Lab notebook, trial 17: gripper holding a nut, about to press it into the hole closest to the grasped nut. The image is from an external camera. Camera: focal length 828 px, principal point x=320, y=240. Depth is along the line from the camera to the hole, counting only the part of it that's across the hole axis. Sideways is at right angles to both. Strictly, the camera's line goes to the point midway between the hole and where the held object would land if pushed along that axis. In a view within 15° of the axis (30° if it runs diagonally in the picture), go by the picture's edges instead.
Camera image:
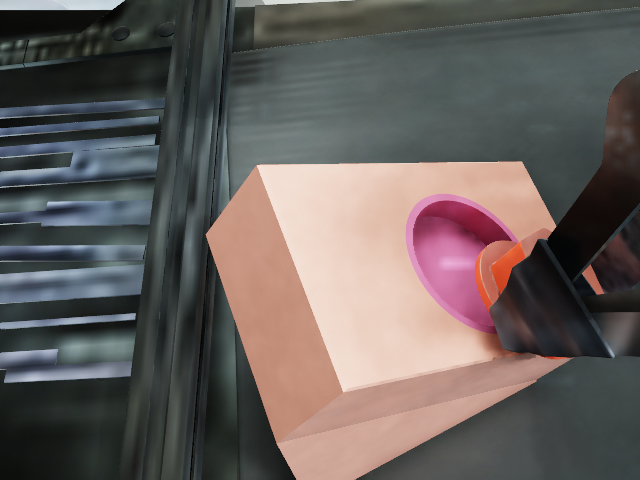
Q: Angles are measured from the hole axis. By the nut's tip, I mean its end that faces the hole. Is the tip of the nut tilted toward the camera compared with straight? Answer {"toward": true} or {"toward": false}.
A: {"toward": true}
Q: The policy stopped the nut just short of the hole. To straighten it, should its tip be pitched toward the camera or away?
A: Its tip should be pitched away from the camera.
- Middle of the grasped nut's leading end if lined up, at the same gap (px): x=487, y=249
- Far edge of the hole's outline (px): x=509, y=236
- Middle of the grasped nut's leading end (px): x=527, y=301
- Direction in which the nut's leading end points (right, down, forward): [-0.50, 0.58, 0.64]
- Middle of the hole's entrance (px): x=473, y=261
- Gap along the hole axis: 6.1 mm
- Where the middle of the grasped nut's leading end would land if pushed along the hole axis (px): x=511, y=311
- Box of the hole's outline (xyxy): [412, 200, 530, 326]
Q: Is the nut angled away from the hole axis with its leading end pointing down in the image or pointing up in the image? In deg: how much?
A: Down, 3°
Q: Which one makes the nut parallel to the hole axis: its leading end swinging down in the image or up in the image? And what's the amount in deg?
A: Up, 3°
